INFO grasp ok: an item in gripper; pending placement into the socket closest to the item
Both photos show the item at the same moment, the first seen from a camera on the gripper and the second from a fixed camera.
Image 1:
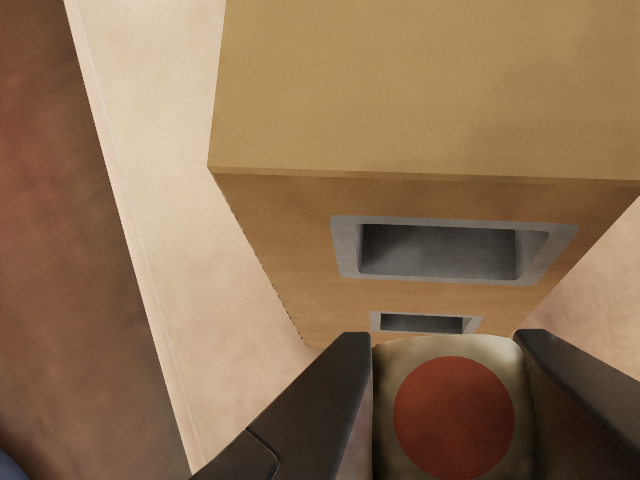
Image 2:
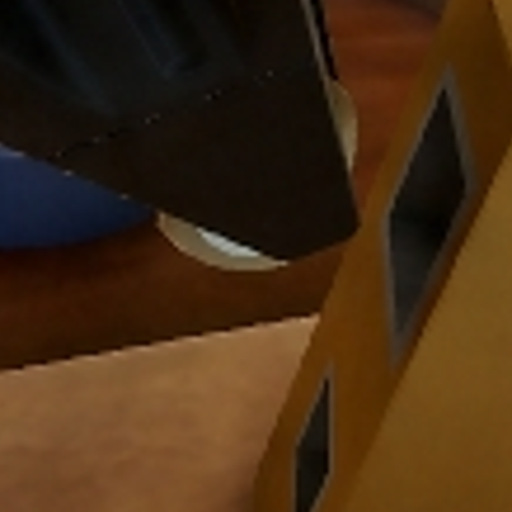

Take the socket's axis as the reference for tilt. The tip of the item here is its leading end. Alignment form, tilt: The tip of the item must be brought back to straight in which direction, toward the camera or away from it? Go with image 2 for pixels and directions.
The tip must be brought back 4° toward the camera.
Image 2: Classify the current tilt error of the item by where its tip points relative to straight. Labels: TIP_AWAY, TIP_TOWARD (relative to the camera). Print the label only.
TIP_AWAY
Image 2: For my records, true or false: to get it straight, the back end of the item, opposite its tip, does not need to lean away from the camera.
False
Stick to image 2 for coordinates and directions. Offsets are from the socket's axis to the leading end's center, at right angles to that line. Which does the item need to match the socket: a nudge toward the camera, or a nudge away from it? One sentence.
It needs a nudge away from the camera.
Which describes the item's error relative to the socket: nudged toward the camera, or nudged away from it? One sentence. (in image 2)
It's nudged toward the camera.
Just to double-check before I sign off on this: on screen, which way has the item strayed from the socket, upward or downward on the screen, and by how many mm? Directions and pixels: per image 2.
Upward, 2.5 mm
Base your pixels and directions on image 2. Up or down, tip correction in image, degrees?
Down 4°
